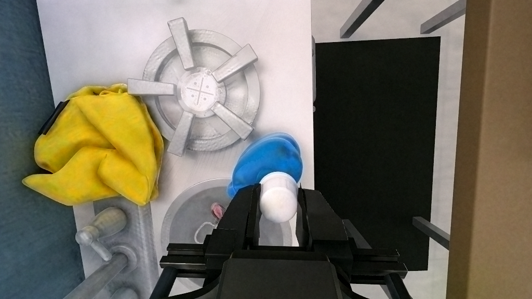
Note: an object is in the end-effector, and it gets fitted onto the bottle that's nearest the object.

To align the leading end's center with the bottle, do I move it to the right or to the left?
Left
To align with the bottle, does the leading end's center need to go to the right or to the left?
Left
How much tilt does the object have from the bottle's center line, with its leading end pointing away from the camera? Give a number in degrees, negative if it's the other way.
0.0
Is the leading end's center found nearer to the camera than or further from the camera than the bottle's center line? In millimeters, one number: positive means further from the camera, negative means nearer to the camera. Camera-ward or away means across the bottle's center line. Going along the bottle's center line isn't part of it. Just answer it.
4.6
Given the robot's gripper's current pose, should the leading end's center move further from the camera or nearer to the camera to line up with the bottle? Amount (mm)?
4.6 mm nearer
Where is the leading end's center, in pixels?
(277, 191)
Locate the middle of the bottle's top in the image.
(268, 184)
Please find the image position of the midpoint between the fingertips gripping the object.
(278, 196)
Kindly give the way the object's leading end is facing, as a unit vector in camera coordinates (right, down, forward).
[0.04, -0.13, 0.99]
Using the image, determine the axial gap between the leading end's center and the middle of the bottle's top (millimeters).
0.9
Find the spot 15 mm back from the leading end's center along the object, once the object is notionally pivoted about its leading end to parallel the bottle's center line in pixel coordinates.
(278, 199)
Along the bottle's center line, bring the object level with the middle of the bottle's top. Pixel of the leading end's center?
(277, 190)
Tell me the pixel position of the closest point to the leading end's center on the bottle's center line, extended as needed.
(268, 184)
